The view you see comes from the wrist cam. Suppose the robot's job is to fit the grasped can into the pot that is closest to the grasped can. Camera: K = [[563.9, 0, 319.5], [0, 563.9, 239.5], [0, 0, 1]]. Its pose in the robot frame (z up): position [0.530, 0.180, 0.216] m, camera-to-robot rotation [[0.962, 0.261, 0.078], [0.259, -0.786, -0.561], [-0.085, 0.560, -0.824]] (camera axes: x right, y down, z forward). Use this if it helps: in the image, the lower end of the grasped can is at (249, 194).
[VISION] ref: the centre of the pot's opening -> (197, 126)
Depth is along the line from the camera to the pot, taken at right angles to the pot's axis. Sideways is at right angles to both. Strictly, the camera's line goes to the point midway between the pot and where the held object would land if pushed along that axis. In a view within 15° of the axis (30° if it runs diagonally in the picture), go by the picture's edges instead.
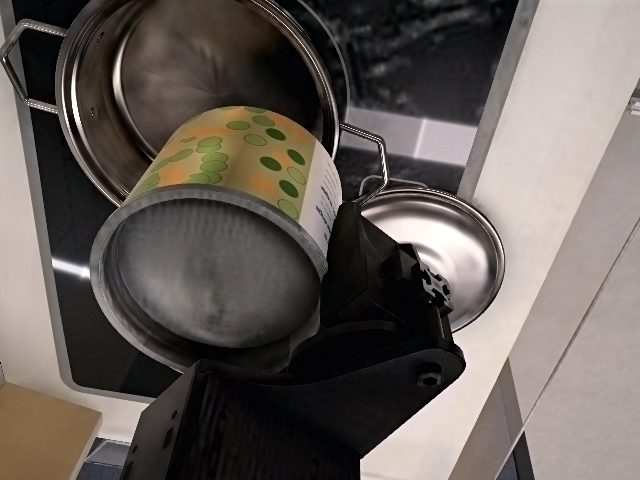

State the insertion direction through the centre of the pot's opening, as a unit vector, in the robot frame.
[0.00, 0.00, -1.00]
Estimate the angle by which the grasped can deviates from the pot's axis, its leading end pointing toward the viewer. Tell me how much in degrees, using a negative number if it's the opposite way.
0
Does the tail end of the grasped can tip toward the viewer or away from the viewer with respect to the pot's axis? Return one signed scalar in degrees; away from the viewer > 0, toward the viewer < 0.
0
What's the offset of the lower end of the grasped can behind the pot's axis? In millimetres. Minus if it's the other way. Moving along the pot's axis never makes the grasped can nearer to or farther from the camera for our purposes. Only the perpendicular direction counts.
8
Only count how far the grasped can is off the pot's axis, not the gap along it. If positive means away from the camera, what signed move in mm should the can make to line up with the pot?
-8 mm
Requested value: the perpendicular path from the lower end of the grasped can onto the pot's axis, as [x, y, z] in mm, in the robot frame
[-23.6, 14.5, 0.0]
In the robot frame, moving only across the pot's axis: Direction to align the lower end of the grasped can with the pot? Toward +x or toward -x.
-x
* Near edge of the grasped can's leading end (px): (291, 119)
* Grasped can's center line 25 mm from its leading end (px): (234, 234)
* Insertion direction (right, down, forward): [0.08, -0.56, 0.82]
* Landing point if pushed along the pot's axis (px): (254, 180)
